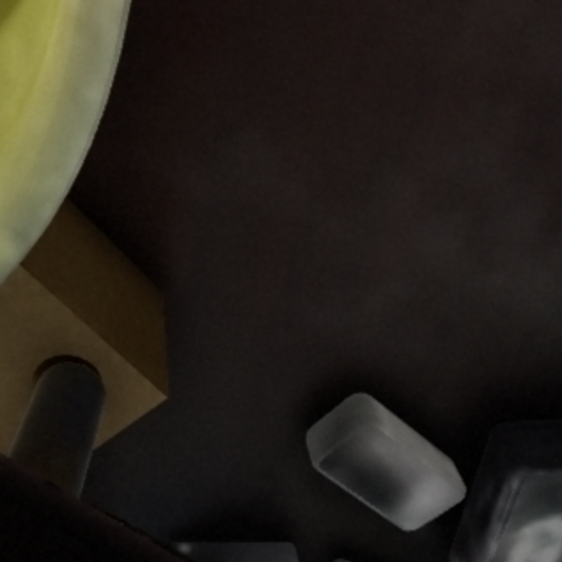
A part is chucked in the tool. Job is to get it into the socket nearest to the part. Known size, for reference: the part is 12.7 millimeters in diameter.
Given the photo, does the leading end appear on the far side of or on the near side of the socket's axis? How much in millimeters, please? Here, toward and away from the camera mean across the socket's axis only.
near side, 4.4 mm
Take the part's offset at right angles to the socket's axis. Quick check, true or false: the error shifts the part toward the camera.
True
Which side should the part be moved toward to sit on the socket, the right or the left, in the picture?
left
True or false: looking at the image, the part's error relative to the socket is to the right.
True
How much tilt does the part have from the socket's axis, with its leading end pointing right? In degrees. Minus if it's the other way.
+8
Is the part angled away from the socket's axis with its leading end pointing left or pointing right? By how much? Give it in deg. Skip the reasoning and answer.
right, 8°
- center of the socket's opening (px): (67, 384)
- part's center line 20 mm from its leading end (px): (49, 459)
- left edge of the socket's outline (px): (31, 380)
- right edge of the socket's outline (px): (102, 388)
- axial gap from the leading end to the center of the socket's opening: 7.6 mm
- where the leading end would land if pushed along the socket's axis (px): (75, 366)
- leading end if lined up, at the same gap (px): (64, 408)
